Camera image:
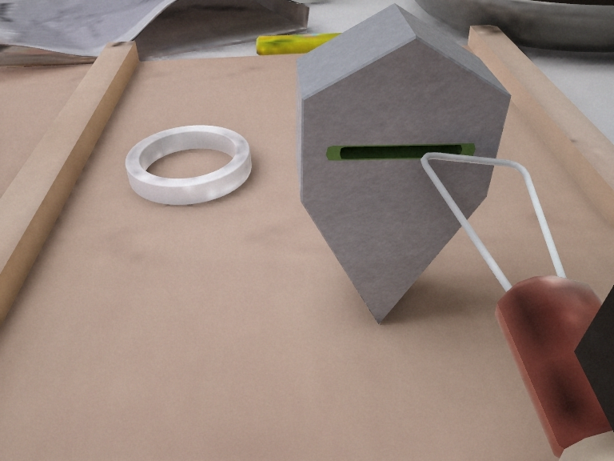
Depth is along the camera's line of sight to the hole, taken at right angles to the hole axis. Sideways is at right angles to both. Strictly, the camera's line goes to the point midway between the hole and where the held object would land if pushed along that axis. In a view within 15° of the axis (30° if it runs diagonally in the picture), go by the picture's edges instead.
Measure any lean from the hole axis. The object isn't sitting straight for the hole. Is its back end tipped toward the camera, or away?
Away
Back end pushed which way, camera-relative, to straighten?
Toward the camera.
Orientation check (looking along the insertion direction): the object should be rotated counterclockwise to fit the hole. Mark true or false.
True
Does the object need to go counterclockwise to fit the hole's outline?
Yes
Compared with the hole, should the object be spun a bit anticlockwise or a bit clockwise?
anticlockwise
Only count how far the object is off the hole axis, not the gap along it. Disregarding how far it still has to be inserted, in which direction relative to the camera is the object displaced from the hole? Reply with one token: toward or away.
away
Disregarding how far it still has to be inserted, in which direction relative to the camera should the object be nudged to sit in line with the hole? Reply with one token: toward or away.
toward
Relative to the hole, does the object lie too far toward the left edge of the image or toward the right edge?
It lies too far toward the right edge.
